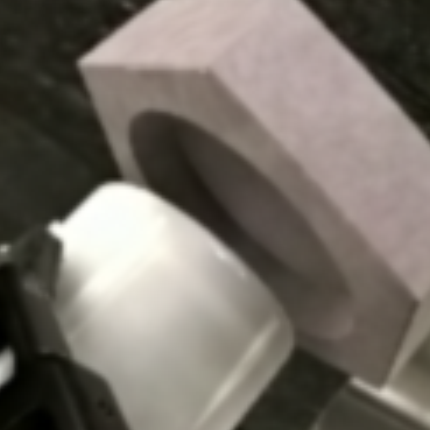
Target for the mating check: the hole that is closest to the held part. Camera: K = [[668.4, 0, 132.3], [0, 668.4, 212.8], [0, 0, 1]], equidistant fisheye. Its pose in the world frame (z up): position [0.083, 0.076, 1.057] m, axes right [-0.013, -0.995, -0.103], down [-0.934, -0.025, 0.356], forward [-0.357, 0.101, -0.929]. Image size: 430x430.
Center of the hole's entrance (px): (234,231)
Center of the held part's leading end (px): (196,268)
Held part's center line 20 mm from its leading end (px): (147,324)
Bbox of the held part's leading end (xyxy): [105, 179, 297, 348]
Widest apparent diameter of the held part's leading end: 247 px
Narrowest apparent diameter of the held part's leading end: 67 px
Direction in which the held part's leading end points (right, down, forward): [0.66, -0.71, 0.26]
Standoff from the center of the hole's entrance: 5.6 mm
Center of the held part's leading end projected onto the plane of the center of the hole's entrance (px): (211,253)
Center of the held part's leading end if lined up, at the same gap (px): (217,248)
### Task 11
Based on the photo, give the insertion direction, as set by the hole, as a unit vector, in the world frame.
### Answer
[0.52, -0.67, -0.52]
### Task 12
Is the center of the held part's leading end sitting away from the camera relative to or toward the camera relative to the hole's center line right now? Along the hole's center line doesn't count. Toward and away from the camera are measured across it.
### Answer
Away
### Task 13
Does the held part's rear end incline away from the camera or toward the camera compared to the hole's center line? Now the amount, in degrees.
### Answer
1 degree toward
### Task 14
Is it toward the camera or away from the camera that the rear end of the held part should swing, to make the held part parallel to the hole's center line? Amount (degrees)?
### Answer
1 degree away
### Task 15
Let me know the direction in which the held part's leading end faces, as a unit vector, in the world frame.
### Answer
[0.56, -0.61, -0.56]
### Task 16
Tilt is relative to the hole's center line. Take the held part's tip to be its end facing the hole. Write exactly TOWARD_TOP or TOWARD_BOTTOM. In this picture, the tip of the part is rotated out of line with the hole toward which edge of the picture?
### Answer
TOWARD_TOP
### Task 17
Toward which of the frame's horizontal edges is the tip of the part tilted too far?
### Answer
Toward the top edge
